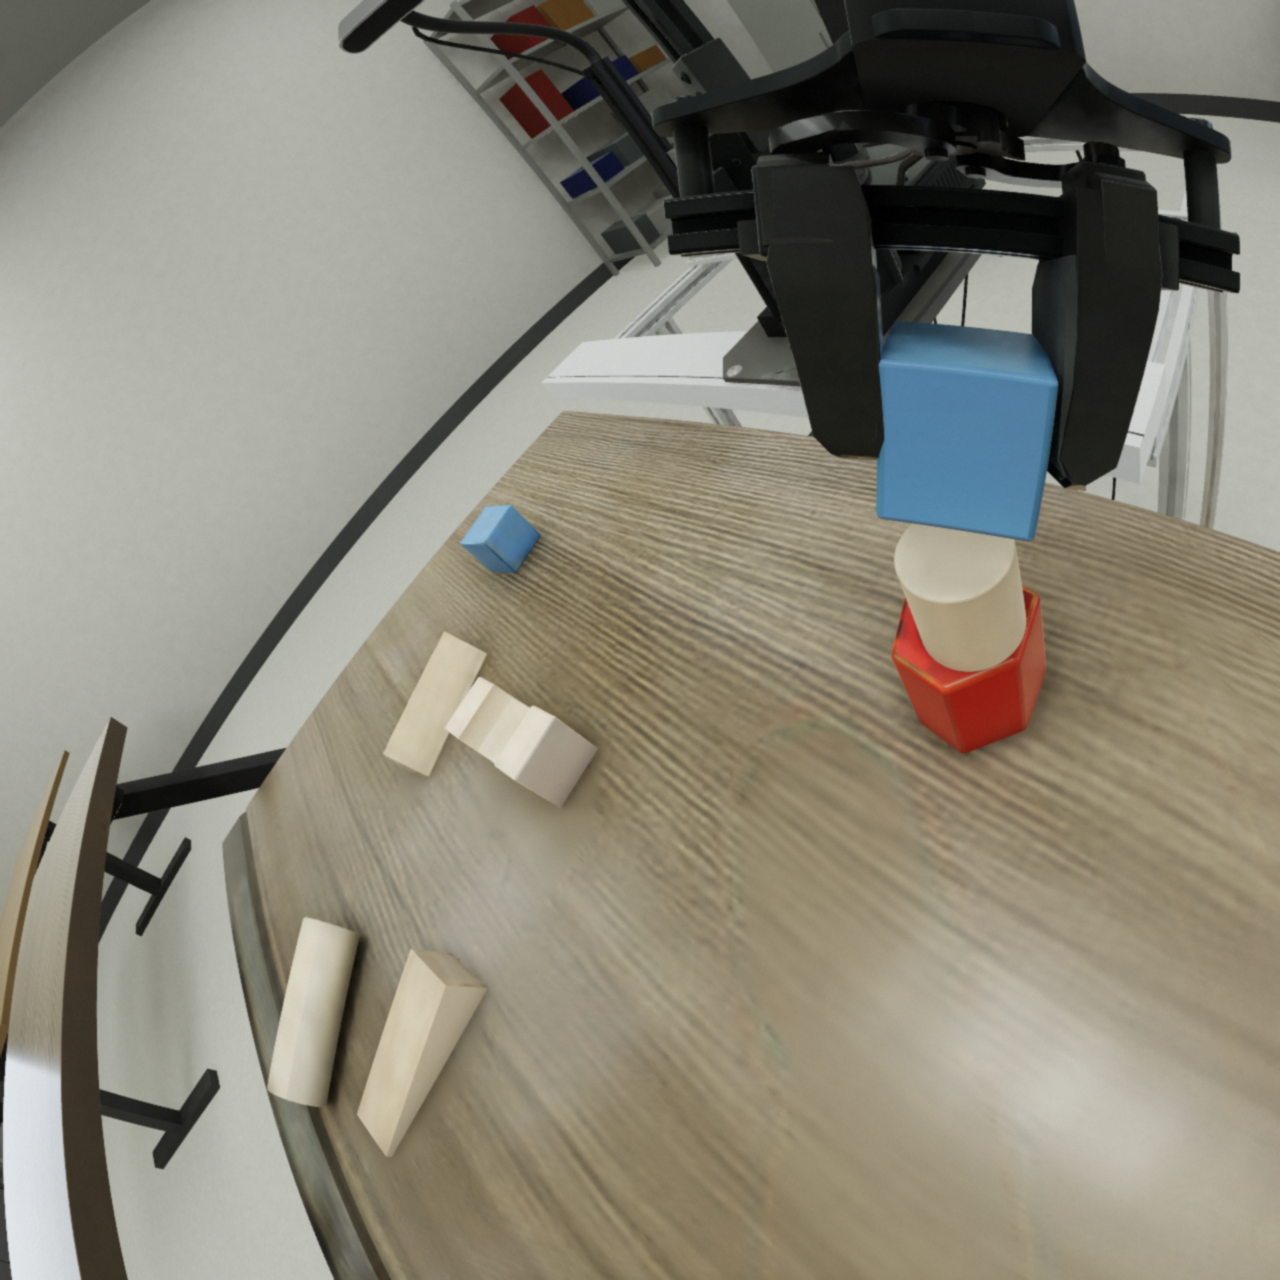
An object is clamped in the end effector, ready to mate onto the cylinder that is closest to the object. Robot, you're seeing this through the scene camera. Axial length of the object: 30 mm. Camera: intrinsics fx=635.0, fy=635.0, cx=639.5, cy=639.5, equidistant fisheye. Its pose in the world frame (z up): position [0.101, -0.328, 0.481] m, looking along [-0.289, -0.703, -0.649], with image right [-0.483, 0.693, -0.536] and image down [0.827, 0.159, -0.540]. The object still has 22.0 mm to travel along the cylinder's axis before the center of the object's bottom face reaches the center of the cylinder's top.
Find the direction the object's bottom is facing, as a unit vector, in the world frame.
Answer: [0.34, -0.21, -0.92]
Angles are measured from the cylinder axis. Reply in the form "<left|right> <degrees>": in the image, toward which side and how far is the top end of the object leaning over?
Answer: right 20
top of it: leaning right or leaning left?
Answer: right
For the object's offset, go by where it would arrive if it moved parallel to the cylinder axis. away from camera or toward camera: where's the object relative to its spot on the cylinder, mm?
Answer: toward camera, 6.4 mm
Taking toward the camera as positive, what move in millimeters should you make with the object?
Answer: -6.4 mm
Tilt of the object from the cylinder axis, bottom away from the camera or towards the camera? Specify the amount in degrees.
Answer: Towards, 13°
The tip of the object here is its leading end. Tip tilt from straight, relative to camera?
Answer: 13° toward the camera.
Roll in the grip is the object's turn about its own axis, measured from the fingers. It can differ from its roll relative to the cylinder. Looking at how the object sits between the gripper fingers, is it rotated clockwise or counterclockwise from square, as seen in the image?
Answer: Clockwise
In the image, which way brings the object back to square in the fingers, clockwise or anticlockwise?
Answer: anticlockwise
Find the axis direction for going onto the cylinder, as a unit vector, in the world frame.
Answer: [0.00, 0.00, -1.00]
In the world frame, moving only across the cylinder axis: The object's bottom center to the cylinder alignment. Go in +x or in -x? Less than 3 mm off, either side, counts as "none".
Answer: -x
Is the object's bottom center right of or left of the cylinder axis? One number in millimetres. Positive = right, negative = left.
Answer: 4.3
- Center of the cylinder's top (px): (953, 549)
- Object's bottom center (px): (958, 494)
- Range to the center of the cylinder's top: 14.8 cm
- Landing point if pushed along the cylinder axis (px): (977, 566)
